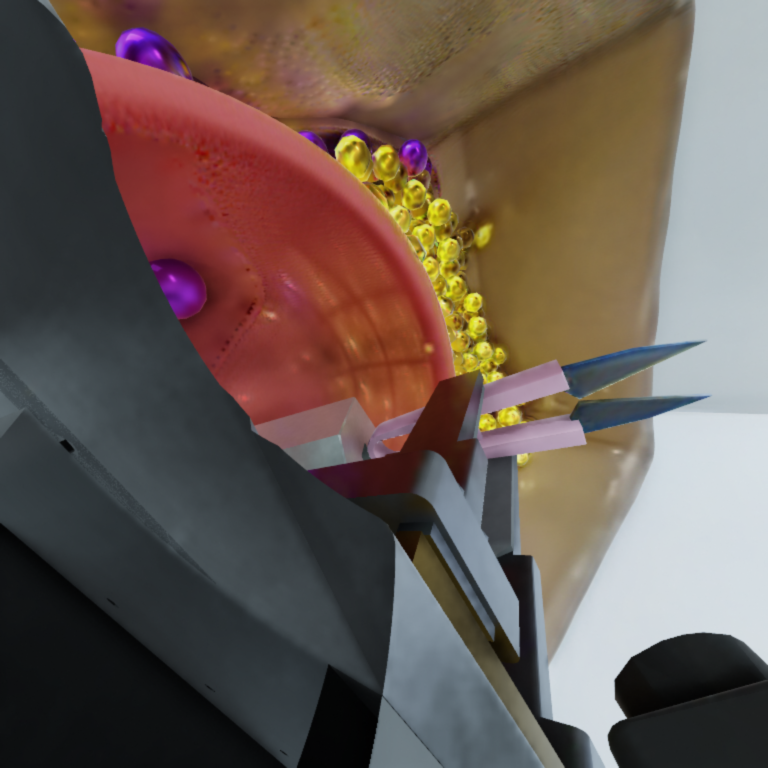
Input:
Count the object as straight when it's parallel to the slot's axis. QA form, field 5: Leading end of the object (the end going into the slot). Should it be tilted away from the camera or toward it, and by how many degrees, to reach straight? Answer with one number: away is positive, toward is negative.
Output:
-16.6°
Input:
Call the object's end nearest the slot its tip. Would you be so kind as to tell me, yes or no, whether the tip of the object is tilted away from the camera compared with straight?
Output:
Yes
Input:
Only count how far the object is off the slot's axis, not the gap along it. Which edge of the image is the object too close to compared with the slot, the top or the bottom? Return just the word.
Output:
top
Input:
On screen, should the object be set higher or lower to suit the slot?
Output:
lower
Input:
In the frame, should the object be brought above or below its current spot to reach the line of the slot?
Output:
Below
